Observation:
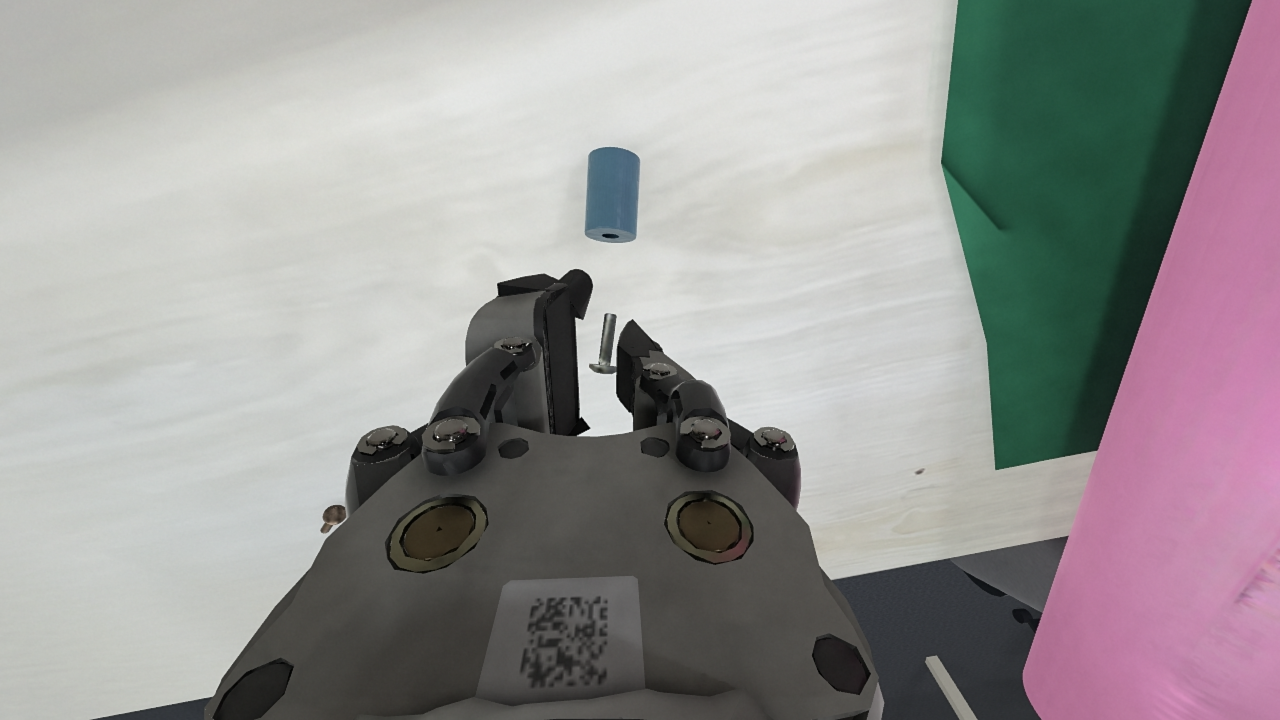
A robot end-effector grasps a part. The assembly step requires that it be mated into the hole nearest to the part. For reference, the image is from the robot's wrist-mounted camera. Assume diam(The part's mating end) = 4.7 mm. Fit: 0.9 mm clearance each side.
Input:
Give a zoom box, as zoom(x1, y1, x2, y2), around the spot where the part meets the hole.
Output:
zoom(530, 190, 730, 390)
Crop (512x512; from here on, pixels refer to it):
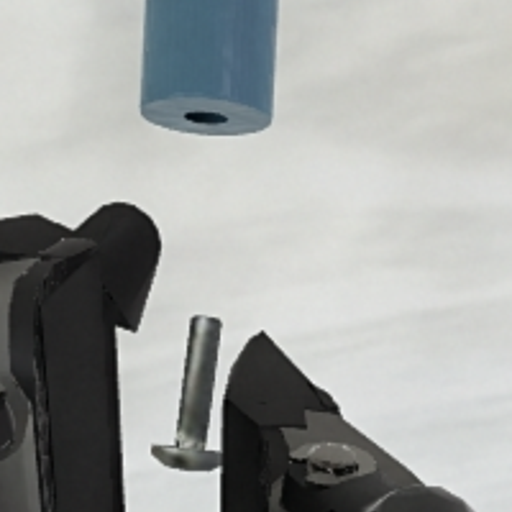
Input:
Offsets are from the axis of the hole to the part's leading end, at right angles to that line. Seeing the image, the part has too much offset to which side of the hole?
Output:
The right
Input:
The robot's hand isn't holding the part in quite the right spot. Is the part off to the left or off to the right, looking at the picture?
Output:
It's off to the right.
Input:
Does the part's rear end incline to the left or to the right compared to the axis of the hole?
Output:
left
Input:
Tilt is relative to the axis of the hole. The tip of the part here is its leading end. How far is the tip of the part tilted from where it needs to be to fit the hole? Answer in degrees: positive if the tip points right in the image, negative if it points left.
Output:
+4°
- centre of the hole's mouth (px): (206, 118)
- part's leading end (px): (206, 317)
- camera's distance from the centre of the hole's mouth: 15.3 cm
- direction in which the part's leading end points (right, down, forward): [0.13, -0.99, -0.02]
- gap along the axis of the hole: 29 mm
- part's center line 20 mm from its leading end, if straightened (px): (199, 450)
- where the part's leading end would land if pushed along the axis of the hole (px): (216, 124)
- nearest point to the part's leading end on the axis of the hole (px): (196, 315)
